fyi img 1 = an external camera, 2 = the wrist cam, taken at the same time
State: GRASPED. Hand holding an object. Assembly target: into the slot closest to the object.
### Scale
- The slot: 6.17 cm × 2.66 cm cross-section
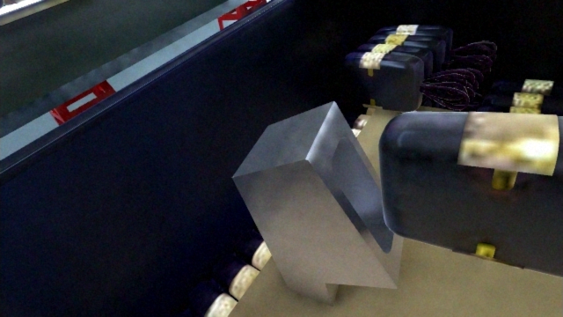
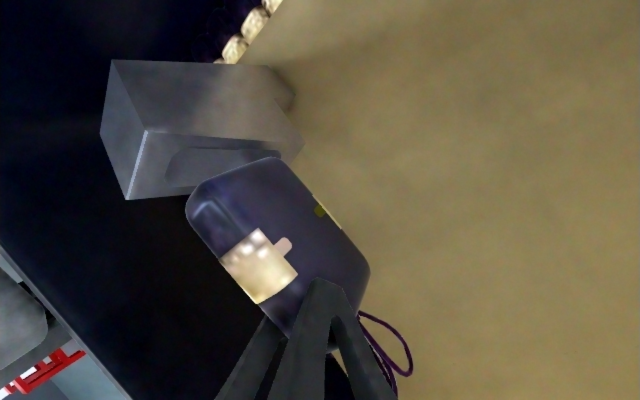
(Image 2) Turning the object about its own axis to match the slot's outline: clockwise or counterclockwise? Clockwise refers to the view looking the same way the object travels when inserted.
counterclockwise

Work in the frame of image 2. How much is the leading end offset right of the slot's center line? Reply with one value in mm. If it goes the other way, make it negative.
-1.1

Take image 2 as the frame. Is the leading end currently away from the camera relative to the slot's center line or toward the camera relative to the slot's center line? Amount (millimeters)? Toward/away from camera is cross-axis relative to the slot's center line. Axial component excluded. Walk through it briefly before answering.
Image 2: leading end at (232, 174), slot at (230, 167)
Image 1: leading end at (383, 176), slot at (367, 197)
Let g be the gap along the axis, d the offset away from image 2's camera, and s the offset to the right in image 2
s ≈ -1.1 mm
In image 2 it looks 3.2 mm out along the axis: 0.82 g + 0.57 d = 3.2
In image 1 it looks -8.4 mm across the axis (down is positive): 1.0 d + 0.07 s = -8.4
Solving: g = 9.7 mm, d = -8.3 mm
So: 8.3 mm toward

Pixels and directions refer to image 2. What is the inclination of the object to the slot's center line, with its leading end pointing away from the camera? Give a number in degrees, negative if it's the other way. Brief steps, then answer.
If it were straight, the object would be seen about 57° from end-on
It's seen about 75° from end-on
Its back end leans 75 - 57 = 18° away from the camera, so its leading end points toward the camera
So: -18

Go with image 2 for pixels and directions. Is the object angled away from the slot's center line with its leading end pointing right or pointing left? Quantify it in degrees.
10° left

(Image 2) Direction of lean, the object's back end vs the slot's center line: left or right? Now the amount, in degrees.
10° right
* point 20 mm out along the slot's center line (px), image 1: (411, 191)
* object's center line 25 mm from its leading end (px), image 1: (447, 185)
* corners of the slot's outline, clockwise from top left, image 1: (343, 129), (396, 217), (389, 260), (327, 169)
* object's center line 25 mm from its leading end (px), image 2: (265, 214)
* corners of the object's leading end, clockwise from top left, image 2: (199, 177), (270, 153), (253, 172), (181, 201)
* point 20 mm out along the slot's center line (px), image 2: (248, 197)
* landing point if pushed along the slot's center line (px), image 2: (223, 159)
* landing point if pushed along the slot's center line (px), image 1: (363, 179)
